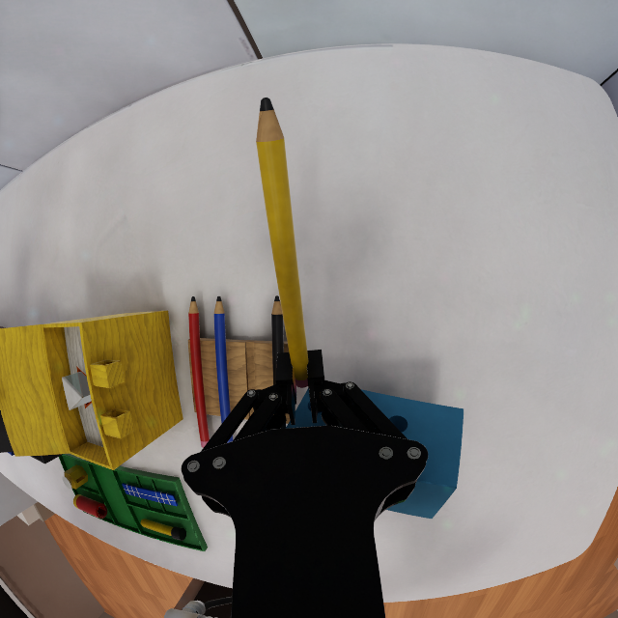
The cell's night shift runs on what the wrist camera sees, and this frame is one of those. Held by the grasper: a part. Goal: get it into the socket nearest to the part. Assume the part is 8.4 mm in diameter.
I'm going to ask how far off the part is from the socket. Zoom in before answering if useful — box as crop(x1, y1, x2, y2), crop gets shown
crop(220, 300, 330, 410)
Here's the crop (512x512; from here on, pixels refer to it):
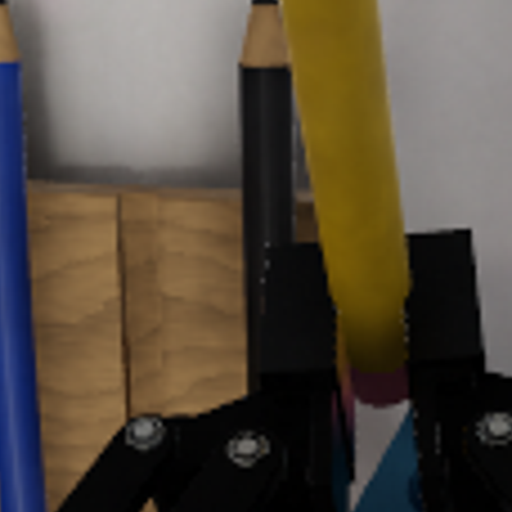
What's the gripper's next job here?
Swing the part's back end 8 degrees away from the viewer, pivoting on its leading end. Move the part 7 mm to the right and 3 mm away from the viewer. Then slide it straight in.
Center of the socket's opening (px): [453, 487]
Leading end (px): [384, 379]
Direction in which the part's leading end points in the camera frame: [0.07, 0.75, 0.65]
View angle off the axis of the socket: 39 degrees
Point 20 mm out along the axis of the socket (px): [443, 381]
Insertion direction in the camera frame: [0.08, 0.84, 0.54]
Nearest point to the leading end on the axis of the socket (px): [440, 351]
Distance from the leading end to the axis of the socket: 8 mm
